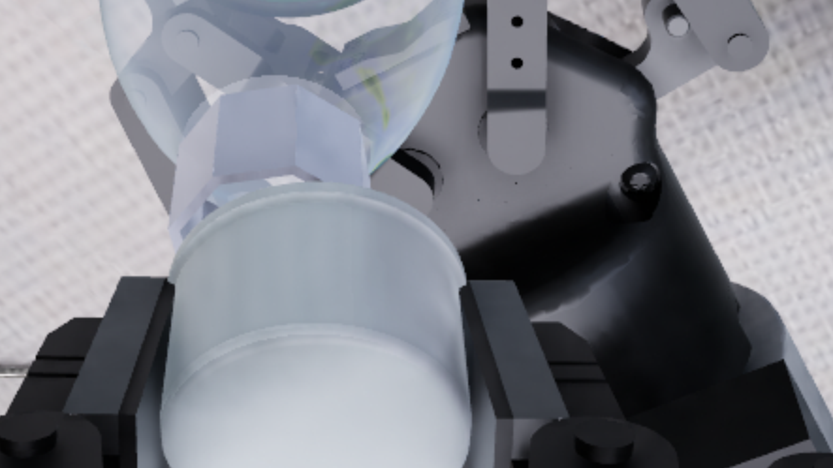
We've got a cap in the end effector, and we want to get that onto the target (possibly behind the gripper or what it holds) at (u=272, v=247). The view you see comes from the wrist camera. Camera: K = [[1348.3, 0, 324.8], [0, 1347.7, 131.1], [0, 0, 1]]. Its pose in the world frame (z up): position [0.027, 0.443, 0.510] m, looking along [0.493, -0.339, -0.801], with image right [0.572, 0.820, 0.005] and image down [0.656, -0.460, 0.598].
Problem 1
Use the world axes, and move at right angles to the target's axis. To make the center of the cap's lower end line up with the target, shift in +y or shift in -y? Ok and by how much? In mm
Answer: 9.9 mm -y

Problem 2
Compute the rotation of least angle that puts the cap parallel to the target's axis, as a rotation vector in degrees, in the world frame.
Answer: [-1, 0, 0]

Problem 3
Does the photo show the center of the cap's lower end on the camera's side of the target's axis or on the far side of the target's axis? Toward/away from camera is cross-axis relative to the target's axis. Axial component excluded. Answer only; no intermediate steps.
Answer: Camera's side

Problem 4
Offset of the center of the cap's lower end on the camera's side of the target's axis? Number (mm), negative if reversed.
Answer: 9.2

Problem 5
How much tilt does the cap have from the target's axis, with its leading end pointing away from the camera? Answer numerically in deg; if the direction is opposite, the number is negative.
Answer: -1

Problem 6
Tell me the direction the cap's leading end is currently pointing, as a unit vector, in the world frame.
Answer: [0.00, 0.01, -1.00]

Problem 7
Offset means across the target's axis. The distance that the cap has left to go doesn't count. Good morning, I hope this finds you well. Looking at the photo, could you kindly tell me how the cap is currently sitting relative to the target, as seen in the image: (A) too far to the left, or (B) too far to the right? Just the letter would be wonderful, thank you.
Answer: B

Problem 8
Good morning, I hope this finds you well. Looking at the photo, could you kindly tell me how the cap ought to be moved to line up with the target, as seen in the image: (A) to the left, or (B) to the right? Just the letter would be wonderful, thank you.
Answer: A

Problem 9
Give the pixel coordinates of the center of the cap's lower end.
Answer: (317, 294)

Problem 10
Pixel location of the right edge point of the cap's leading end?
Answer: (466, 298)

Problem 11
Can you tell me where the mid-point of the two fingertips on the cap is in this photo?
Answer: (316, 379)

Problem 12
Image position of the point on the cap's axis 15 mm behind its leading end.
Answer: (316, 394)

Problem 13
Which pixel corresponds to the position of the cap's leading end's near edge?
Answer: (321, 179)

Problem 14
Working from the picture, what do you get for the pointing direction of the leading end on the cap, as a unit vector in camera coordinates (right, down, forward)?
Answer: [0.00, -0.61, 0.79]

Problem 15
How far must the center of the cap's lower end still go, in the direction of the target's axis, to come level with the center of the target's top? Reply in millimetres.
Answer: 18.3 mm

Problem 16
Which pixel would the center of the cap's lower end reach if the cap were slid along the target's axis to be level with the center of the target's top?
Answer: (317, 193)

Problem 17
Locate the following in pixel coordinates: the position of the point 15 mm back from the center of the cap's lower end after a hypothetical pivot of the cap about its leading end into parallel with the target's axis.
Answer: (317, 393)

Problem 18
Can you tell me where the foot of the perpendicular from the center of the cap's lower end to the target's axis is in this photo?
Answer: (268, 350)

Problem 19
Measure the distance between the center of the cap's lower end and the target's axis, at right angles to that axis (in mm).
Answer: 10.7
